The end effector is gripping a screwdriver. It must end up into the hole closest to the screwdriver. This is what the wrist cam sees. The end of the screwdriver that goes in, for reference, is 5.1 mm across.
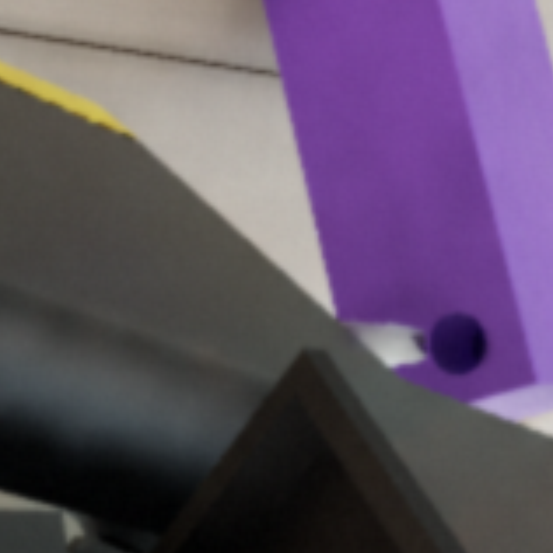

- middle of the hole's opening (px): (457, 343)
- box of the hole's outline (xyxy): [429, 311, 486, 375]
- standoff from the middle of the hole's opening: 7.1 mm
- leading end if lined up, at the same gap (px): (432, 341)
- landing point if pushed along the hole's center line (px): (446, 347)
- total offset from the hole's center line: 1.7 mm
